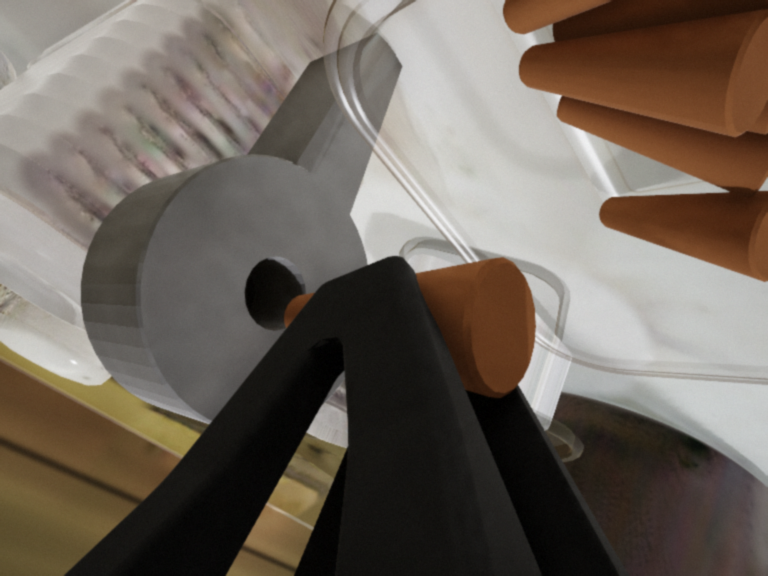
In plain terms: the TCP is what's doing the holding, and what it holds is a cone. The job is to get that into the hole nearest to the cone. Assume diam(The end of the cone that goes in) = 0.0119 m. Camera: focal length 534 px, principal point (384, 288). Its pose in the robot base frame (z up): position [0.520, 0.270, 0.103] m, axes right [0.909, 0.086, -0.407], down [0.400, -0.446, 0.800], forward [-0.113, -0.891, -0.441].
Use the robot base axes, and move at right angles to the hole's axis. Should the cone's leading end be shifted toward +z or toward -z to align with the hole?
-z

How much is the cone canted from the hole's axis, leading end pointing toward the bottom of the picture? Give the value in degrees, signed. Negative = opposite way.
1

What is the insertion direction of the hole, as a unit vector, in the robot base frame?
[-0.75, -0.66, 0.00]

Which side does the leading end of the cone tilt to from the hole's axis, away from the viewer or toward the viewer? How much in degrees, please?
toward, 1°

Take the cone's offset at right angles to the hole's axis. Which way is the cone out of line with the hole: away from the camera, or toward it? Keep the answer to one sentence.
It is out of line toward the camera.

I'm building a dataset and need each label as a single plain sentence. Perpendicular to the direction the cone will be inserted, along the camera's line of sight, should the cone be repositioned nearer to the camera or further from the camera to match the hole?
It should be repositioned further from the camera.

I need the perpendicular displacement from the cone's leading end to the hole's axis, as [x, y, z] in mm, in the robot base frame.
[0.4, -0.5, -5.4]
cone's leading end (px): (298, 317)
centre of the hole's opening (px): (276, 293)
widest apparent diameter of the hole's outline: 74 px
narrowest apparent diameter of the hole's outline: 60 px
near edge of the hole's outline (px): (244, 291)
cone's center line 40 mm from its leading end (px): (506, 327)
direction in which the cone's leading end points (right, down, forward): [-0.75, 0.01, 0.67]
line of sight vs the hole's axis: 36°
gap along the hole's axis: 1.1 cm
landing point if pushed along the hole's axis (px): (260, 314)
